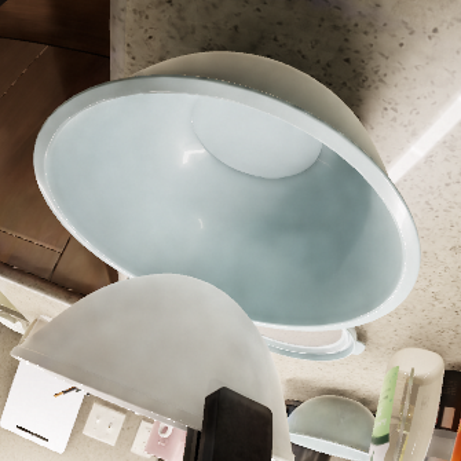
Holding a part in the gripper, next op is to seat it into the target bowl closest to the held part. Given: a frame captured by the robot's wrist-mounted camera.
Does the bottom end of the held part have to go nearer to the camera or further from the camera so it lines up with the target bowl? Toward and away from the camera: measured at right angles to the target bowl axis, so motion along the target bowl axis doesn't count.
Nearer

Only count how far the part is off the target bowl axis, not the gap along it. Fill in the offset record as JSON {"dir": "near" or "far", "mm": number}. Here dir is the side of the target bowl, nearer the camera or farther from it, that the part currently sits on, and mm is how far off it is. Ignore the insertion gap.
{"dir": "far", "mm": 9.8}

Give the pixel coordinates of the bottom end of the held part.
(197, 291)

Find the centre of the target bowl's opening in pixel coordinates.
(214, 242)

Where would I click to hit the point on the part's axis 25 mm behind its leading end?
(178, 340)

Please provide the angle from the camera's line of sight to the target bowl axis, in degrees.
62

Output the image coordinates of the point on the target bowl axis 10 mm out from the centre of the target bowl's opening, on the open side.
(207, 260)

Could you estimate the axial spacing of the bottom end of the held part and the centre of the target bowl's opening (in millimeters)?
22.2

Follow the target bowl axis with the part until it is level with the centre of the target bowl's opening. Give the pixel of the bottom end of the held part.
(212, 251)

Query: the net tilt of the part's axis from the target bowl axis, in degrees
1
